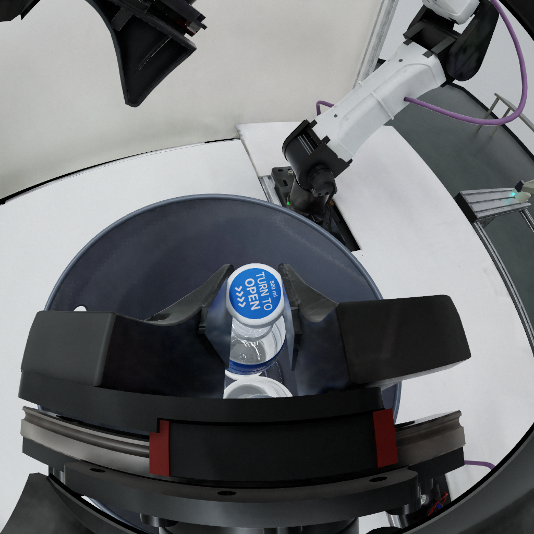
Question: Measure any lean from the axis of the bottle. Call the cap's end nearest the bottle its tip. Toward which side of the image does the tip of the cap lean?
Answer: Right

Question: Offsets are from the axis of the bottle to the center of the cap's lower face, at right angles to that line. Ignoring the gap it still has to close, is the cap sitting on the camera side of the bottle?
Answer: Yes

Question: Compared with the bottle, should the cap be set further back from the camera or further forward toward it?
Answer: Further back

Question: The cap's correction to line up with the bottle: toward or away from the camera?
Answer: Away

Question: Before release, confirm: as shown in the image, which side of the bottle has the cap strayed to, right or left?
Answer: Right

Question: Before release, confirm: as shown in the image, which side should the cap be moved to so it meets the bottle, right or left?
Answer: Left

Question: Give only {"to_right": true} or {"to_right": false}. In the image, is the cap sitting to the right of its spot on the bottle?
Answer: {"to_right": true}

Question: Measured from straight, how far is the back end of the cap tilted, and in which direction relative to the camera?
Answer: 13°, toward the camera

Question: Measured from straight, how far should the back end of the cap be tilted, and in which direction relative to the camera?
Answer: 13°, away from the camera
